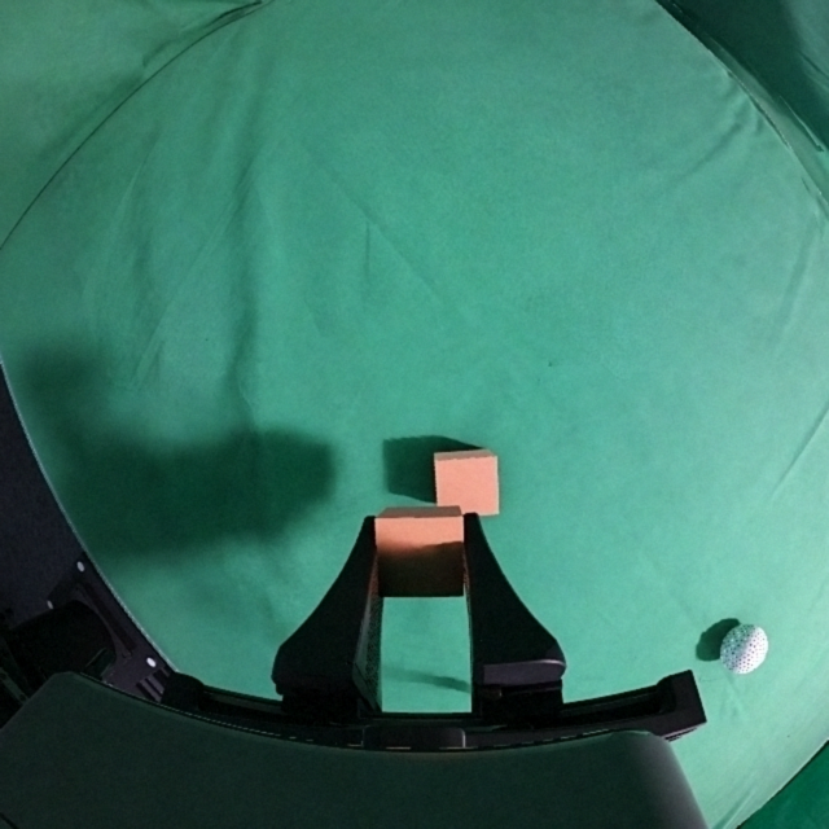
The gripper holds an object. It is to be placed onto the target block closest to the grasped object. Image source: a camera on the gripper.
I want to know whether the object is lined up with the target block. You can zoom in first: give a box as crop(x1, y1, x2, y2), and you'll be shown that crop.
crop(340, 410, 550, 620)
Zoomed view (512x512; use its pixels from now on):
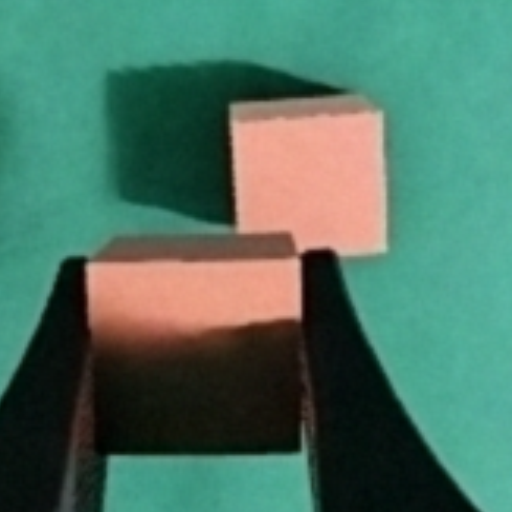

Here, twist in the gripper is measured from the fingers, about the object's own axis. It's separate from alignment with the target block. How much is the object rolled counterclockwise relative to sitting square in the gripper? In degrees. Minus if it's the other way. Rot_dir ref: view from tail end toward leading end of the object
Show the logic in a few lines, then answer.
Across its leading end, its midline runs from (116, 318) to (293, 315)
Square in the fingers, that would run from (116, 320) to (293, 313)
So it's rolled about 1° clockwise
Final answer: -1

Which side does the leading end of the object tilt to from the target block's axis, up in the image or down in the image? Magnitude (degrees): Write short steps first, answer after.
Leading end at (204, 317)
20 mm back along its center line: (198, 345)
If it were straight, that would be at (202, 361)
The difference has a component of 15.4 px up in the image
At about 5.99 px/mm, that's 15.4 / 5.99 = 2.6 mm
Its tail end leans asin(2.6 / 20) = 7° that way, so its leading end points down in the image
Final answer: down, 7°

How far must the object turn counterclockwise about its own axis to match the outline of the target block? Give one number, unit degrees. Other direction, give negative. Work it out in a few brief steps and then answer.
Across its leading end, its midline runs from (116, 318) to (293, 315)
Matched to the target block, that would run from (116, 321) to (293, 312)
So it's rolled about 2° clockwise
Final answer: 2

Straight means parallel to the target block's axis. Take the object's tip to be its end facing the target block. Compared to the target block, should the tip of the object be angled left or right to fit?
Left.

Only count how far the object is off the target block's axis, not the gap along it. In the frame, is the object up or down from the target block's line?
It's down from the line in the frame.

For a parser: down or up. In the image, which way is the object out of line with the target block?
down
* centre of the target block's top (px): (310, 189)
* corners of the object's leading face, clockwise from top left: (113, 234), (292, 231), (294, 396), (119, 399)
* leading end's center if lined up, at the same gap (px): (327, 230)
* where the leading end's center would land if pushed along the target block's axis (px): (207, 263)
